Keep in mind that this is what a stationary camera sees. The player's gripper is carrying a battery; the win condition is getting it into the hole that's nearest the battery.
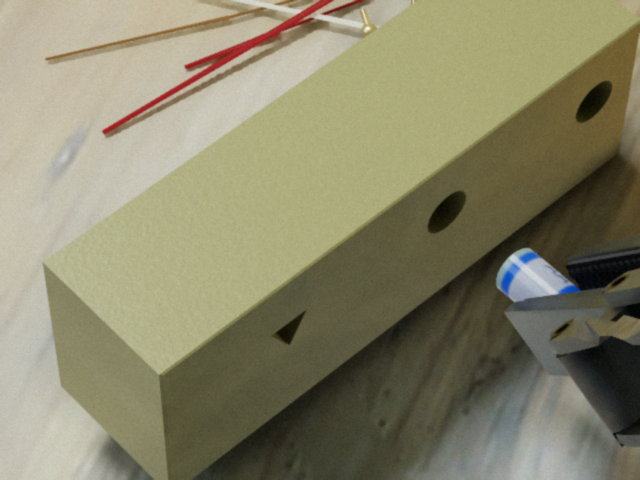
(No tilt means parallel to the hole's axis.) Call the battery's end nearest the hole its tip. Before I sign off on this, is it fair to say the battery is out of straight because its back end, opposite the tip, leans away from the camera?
No
